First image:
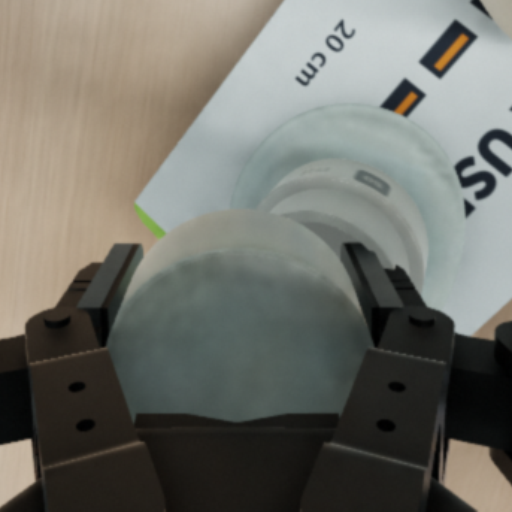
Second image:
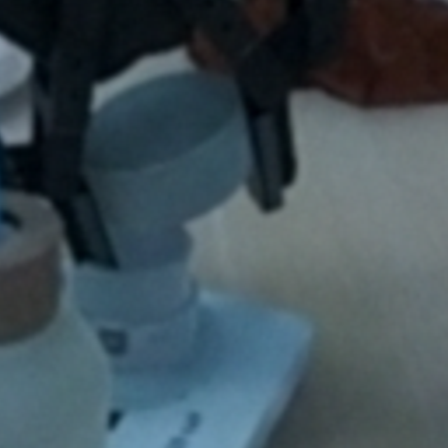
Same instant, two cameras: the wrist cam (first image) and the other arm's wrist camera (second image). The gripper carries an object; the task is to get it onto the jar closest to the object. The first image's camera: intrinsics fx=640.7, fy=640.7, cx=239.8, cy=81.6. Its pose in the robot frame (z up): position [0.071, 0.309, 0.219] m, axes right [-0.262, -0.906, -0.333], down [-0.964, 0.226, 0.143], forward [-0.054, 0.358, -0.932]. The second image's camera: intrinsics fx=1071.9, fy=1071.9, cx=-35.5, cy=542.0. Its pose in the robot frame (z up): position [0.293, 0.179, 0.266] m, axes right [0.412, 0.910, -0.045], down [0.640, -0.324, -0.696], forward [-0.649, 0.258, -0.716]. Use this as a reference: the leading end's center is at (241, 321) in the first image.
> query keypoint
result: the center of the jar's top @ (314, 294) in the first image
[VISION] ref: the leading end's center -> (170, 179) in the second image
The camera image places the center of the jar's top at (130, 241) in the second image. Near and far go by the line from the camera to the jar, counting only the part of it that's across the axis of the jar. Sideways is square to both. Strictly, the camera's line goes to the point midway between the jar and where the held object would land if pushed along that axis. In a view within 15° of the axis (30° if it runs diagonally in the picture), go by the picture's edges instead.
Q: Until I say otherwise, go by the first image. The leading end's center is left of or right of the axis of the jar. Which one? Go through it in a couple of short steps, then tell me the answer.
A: Leading end at (241, 321), jar at (314, 294)
Gap along the axis ≈ 22.6 mm
Pushed straight on, it lands at (269, 278)
Its miss has a component of 46.1 px left
Scale that way ≈ 3.99 px/mm
Offset = 46.1 / 3.99 = 11.6 mm
=> Left

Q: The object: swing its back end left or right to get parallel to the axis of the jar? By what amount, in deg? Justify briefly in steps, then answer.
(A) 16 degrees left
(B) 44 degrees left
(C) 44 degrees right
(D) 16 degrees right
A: Leading end at (241, 321)
20 mm back along its center line: (240, 372)
If it were straight, that would be at (207, 370)
The difference has a component of 29.1 px right
At about 5.19 px/mm, that's 29.1 / 5.19 = 5.6 mm
Its back end leans asin(5.6 / 20) = 16° that way, so its leading end points left
=> A

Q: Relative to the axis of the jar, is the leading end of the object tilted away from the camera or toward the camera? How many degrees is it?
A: 10 degrees away

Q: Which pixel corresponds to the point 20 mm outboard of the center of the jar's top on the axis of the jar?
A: (294, 334)

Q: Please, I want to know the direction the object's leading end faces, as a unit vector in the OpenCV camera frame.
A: [0.01, -0.14, 0.99]

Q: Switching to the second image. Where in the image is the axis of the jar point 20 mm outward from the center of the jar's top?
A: (134, 187)

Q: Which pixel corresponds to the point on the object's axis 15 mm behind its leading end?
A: (160, 140)

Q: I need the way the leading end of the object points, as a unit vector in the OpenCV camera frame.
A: [0.36, 0.61, 0.71]

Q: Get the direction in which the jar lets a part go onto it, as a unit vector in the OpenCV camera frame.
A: [0.05, 0.70, 0.72]

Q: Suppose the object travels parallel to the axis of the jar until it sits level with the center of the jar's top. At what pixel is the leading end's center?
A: (164, 240)
